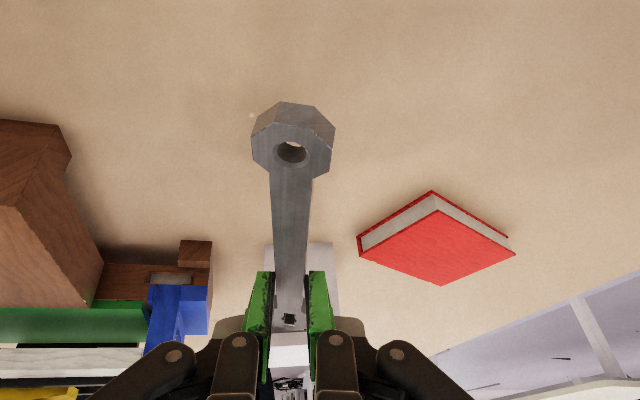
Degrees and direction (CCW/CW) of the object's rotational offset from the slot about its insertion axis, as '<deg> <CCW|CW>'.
12 CW
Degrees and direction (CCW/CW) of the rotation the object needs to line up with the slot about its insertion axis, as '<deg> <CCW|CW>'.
12 CCW
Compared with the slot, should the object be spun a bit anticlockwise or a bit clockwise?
anticlockwise
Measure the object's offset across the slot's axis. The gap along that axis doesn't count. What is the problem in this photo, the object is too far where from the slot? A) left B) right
B
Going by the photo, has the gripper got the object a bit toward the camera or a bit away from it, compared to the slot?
A bit toward the camera, 9.5 mm.
